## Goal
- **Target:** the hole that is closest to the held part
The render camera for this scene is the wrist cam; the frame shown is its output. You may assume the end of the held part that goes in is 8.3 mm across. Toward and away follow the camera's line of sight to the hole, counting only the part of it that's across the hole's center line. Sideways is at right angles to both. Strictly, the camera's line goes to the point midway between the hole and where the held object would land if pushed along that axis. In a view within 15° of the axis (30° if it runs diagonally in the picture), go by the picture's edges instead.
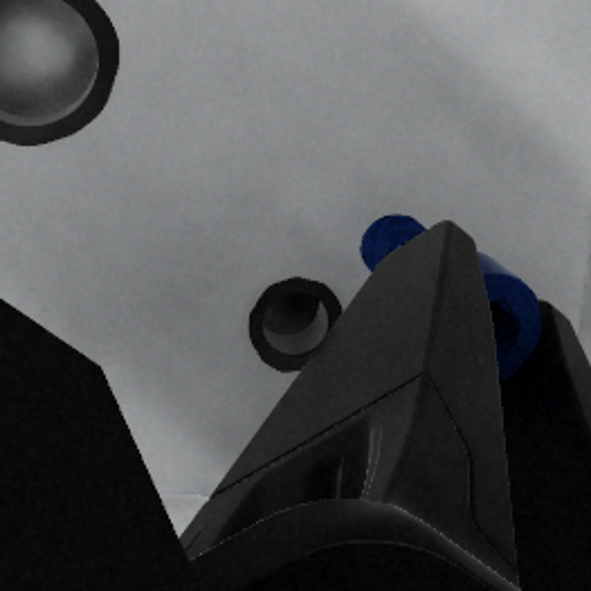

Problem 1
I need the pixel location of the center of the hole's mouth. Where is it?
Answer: (296, 324)
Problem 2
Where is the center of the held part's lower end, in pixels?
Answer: (392, 244)
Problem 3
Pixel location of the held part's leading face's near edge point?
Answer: (377, 217)
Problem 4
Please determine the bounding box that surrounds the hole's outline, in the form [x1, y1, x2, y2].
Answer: [262, 293, 329, 356]
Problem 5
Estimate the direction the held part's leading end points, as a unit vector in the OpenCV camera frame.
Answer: [-0.37, -0.24, 0.90]
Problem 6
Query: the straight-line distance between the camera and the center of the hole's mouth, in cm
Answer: 22.0 cm
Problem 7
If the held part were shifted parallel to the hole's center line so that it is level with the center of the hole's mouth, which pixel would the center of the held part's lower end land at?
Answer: (367, 211)
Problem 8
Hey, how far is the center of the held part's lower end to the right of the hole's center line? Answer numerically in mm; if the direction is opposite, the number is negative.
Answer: +16
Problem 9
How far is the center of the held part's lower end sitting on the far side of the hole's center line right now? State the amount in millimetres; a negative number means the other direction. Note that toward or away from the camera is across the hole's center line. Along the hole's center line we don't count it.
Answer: -9
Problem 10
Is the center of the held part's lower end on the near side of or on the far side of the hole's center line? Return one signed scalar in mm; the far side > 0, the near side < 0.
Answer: -9
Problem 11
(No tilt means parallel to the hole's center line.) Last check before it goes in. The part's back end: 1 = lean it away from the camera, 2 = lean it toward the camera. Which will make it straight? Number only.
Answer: 2
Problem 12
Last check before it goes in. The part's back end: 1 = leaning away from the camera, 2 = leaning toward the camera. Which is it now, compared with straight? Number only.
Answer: 1
